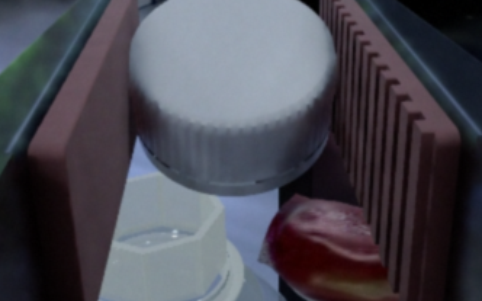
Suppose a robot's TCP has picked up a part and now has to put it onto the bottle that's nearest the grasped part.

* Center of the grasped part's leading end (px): (233, 116)
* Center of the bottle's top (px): (151, 208)
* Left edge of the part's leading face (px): (136, 123)
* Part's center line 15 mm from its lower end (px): (231, 46)
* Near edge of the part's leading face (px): (243, 196)
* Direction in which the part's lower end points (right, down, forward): [0.02, 0.67, 0.74]
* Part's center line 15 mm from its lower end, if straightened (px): (230, 24)
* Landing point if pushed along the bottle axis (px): (236, 216)
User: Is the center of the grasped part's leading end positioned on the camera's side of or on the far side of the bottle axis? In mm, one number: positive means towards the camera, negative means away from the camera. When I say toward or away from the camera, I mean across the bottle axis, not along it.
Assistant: 4
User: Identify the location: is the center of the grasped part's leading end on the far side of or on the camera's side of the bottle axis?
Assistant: Camera's side
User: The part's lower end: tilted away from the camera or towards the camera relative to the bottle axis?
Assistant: Away
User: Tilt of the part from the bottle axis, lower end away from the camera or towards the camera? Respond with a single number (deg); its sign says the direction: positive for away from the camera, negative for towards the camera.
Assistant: 23
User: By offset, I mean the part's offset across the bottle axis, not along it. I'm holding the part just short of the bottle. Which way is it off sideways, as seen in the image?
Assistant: Right.
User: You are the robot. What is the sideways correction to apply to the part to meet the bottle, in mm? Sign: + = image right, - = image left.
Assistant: -14 mm
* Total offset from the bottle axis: 15 mm
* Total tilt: 23°
